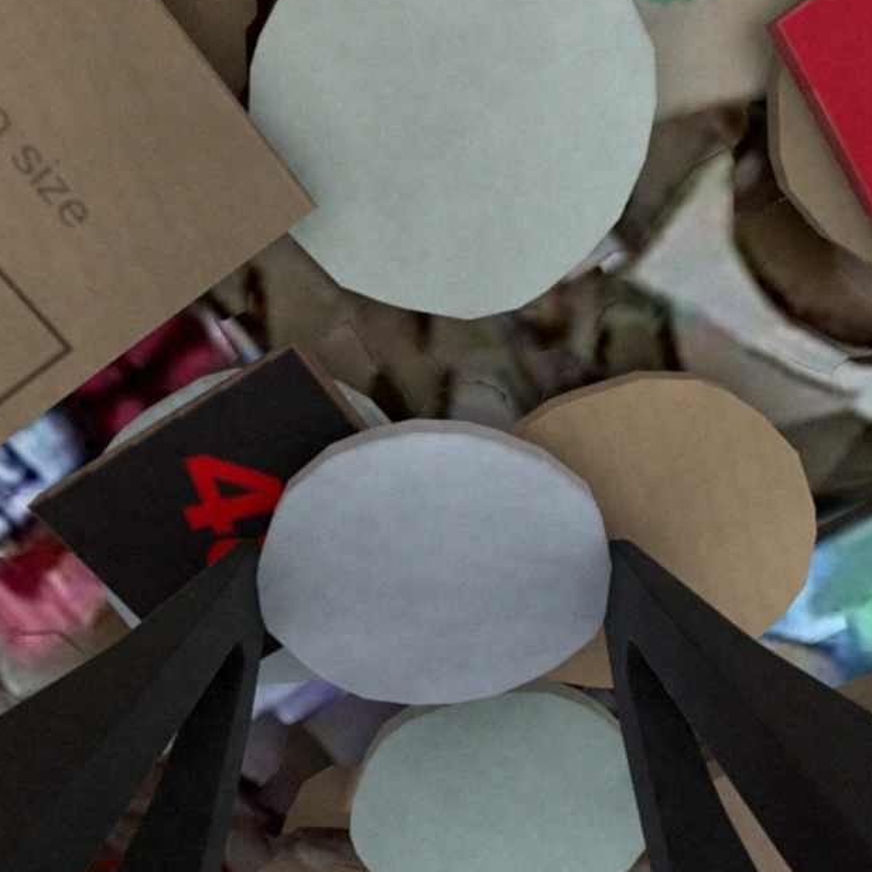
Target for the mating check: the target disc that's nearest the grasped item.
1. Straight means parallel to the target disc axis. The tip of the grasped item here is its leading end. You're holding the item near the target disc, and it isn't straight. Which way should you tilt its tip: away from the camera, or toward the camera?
away

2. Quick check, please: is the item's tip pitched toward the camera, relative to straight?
Yes

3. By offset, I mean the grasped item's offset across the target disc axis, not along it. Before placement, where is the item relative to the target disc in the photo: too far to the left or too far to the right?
It's too far to the left.

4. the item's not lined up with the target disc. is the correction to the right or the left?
to the right
